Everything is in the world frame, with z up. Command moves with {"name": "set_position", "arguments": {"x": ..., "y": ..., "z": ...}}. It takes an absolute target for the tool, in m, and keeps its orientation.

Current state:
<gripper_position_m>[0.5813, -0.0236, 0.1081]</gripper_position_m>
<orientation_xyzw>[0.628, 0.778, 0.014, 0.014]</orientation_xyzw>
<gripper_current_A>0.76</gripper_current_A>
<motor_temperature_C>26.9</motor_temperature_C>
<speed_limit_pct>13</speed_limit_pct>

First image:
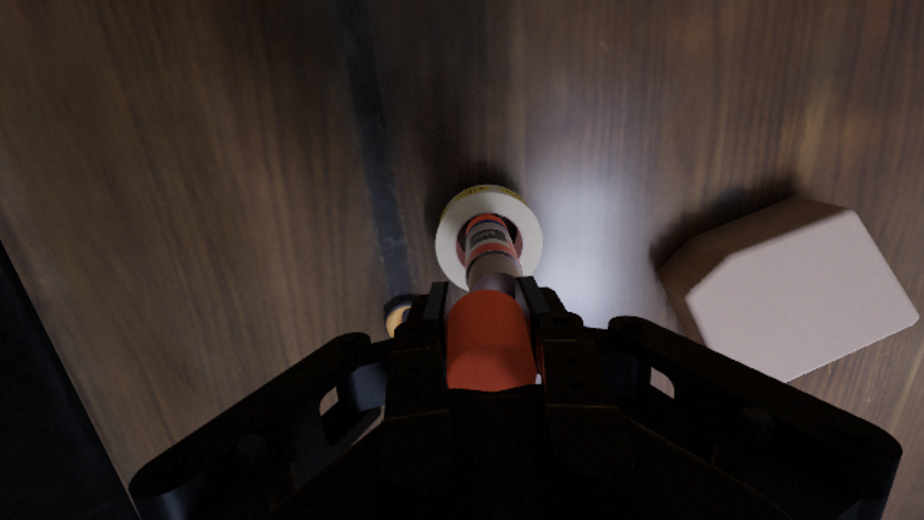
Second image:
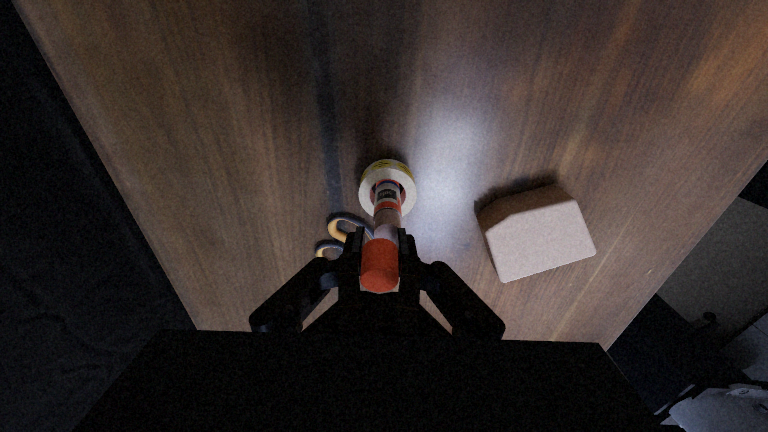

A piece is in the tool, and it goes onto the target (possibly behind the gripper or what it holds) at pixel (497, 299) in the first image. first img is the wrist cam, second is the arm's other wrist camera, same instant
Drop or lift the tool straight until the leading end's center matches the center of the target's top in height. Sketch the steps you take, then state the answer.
Now at [0.5813, -0.0236, 0.1081]
Move by [0.0000, 0.0000, -0.0246]
x: 0.5813 + 0.0000 = 0.5813
y: -0.0236 + 0.0000 = -0.0236
z: 0.1081 - 0.0246 = 0.0835
=> {"name": "set_position", "arguments": {"x": 0.5813, "y": -0.0236, "z": 0.0835}}

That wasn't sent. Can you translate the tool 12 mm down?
{"name": "set_position", "arguments": {"x": 0.5813, "y": -0.0236, "z": 0.0961}}
